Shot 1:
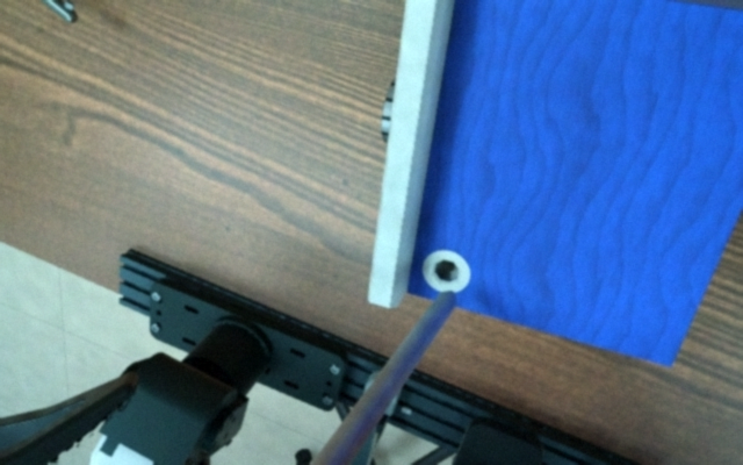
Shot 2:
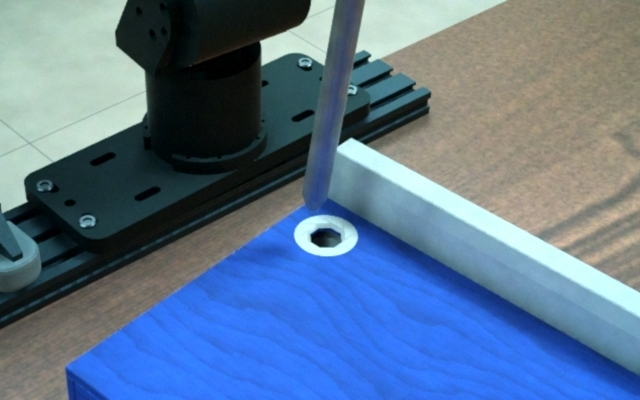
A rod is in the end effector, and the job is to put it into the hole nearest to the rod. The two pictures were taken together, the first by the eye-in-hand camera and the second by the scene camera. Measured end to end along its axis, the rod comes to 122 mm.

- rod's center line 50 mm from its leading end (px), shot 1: (398, 368)
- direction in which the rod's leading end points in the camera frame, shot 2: [-0.15, 0.80, 0.58]
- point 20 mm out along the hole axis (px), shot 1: (433, 299)
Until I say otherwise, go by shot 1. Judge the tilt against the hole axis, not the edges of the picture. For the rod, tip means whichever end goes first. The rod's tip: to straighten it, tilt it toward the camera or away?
Toward, by 2°.
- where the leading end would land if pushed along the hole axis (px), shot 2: (311, 241)
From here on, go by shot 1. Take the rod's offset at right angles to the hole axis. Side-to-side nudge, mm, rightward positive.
-5.0 mm
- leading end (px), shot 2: (312, 208)
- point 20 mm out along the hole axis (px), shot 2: (329, 179)
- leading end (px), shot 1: (451, 294)
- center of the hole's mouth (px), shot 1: (446, 272)
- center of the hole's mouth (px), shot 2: (326, 235)
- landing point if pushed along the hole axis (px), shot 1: (458, 278)
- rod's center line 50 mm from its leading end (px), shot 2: (341, 51)
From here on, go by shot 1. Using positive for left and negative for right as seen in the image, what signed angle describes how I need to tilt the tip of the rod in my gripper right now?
7°
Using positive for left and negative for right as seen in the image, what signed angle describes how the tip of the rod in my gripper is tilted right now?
-7°
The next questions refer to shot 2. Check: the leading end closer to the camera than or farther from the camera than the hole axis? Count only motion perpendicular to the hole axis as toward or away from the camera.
closer
